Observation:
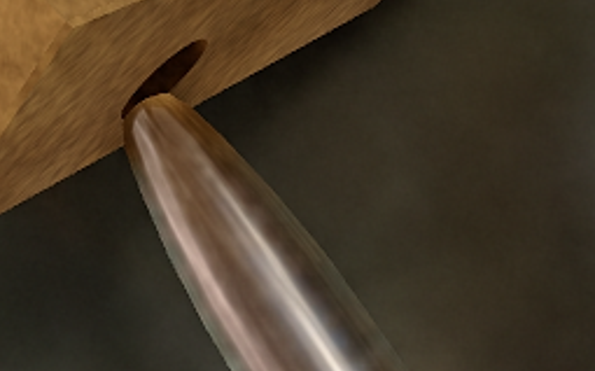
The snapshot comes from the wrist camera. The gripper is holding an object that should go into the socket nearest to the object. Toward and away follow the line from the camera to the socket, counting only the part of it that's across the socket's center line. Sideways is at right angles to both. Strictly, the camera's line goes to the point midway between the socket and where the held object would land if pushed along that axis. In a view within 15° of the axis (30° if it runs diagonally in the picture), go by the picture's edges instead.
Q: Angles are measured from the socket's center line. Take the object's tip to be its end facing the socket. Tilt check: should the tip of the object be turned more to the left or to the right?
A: left
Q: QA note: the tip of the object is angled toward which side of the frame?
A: Right
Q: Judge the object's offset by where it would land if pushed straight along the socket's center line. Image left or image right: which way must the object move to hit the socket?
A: Image right
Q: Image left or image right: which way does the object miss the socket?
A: Image left
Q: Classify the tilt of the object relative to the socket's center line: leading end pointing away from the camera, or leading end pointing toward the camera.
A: Away
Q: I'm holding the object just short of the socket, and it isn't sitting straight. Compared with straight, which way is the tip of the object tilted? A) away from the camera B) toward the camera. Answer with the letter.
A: A
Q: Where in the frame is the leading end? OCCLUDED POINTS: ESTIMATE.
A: (144, 108)
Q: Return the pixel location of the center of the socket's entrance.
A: (164, 79)
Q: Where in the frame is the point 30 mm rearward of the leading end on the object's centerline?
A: (297, 341)
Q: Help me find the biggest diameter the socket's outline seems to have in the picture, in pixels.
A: 115 px
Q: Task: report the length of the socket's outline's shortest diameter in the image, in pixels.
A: 25 px
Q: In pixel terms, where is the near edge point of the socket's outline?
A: (155, 69)
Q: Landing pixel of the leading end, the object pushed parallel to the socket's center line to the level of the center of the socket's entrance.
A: (141, 104)
